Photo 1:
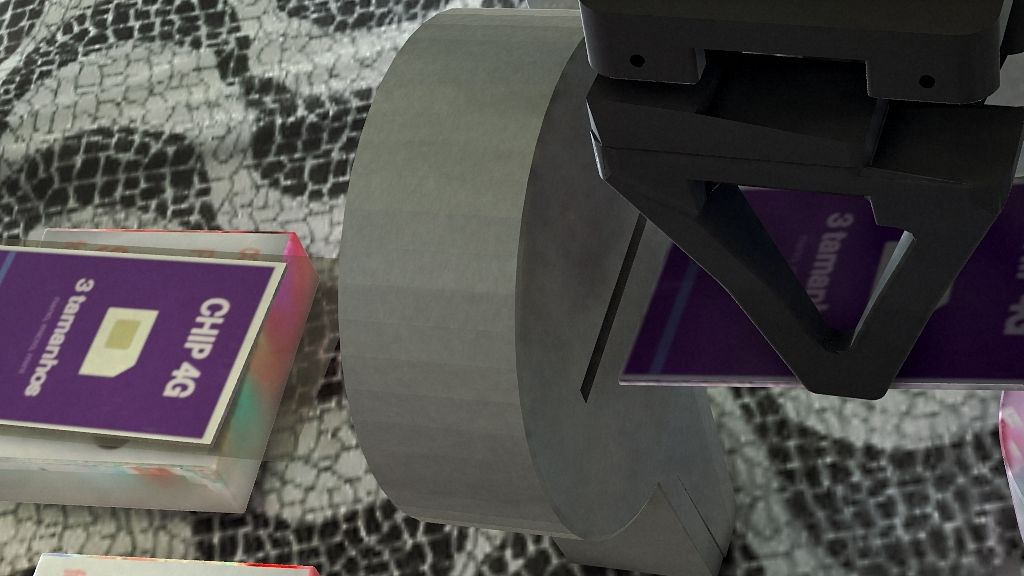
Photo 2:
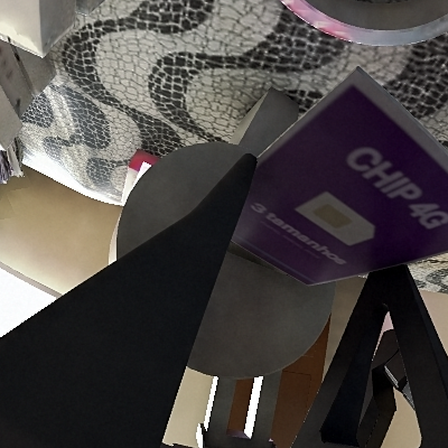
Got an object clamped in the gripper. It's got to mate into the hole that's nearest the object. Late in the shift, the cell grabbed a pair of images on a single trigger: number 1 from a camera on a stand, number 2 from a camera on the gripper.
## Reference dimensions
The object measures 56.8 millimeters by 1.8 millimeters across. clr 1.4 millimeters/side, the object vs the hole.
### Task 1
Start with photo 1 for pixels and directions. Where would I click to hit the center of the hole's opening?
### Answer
(623, 277)
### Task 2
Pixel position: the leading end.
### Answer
(656, 282)
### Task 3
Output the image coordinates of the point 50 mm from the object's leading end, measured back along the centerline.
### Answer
(900, 280)
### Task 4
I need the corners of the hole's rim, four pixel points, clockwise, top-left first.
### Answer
(658, 157), (663, 171), (586, 403), (580, 389)
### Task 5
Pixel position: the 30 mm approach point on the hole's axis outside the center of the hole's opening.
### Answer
(765, 286)
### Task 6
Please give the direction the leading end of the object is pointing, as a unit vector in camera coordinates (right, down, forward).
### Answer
[-0.91, 0.00, 0.41]
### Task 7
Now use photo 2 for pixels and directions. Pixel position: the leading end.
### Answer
(255, 253)
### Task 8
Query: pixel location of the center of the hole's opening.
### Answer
(243, 253)
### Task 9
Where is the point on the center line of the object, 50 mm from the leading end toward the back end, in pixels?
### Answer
(332, 221)
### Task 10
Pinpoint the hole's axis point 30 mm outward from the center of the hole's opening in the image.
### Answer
(282, 234)
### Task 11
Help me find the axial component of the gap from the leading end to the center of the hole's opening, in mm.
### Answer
7.9 mm
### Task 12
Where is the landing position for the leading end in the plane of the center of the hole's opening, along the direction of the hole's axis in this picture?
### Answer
(246, 257)
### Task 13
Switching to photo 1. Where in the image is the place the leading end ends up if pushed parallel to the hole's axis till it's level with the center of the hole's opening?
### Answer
(619, 279)
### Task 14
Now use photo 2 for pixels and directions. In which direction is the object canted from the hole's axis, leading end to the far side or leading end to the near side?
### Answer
far side
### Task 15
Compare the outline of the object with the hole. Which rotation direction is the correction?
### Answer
Counterclockwise
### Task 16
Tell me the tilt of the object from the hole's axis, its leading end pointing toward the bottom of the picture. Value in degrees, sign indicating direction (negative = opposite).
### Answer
-1
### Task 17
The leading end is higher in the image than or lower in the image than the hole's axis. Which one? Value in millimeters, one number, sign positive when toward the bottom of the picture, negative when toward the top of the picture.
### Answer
+2.2
